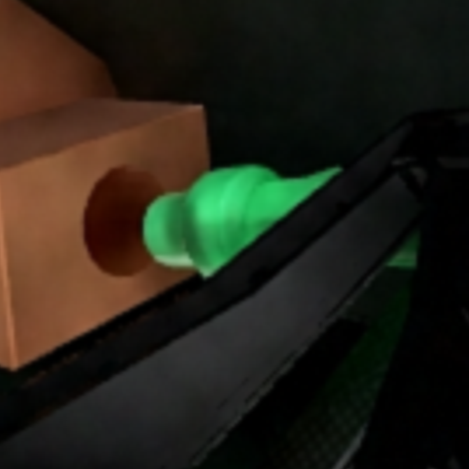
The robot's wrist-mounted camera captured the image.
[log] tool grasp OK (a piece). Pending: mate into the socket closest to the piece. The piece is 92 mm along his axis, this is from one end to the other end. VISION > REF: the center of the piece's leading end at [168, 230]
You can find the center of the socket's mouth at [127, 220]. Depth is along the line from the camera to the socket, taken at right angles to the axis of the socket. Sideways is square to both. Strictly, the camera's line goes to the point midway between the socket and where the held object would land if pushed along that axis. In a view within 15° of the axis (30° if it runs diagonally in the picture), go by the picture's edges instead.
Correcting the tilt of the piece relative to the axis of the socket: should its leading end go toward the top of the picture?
Yes
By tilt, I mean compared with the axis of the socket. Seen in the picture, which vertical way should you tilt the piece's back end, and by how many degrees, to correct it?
Down, 9°
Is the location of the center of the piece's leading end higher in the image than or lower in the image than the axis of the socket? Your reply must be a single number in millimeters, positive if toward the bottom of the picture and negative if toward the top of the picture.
0
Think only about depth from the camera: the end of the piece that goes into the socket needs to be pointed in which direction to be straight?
Toward the camera
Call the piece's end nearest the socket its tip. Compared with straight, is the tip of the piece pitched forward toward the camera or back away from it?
The tip is pitched back away from the camera.
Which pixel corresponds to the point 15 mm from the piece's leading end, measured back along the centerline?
[236, 227]
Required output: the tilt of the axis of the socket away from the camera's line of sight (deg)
45 deg
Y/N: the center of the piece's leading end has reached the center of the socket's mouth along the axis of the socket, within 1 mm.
No
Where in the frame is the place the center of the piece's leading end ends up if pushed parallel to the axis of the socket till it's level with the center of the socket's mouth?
[123, 221]
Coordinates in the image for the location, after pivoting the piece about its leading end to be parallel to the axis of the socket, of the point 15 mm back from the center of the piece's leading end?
[239, 244]
